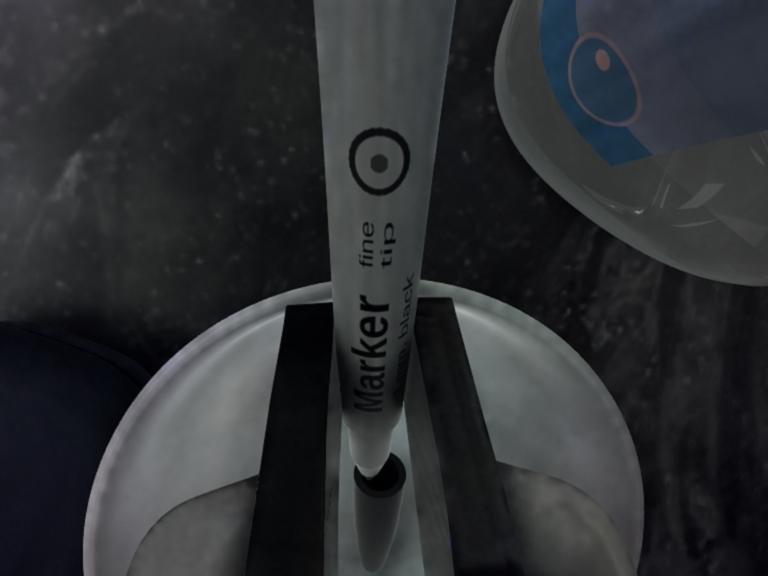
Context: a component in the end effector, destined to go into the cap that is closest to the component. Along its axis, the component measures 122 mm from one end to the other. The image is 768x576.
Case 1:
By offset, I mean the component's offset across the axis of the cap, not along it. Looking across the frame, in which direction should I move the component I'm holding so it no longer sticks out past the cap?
To the right.
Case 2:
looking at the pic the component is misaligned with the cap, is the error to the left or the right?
to the left
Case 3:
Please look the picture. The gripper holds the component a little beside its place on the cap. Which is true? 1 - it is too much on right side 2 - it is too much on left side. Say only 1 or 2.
2
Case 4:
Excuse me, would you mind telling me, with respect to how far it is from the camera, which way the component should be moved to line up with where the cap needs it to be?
Farther from the camera
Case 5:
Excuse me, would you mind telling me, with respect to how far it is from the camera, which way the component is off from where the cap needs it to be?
Too near the camera
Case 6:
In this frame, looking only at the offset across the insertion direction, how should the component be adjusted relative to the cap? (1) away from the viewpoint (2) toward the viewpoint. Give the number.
1
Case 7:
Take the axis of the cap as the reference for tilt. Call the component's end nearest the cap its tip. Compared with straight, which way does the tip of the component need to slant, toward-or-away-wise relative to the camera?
Toward the camera
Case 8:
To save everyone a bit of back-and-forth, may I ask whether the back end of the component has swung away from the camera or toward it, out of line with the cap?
Toward
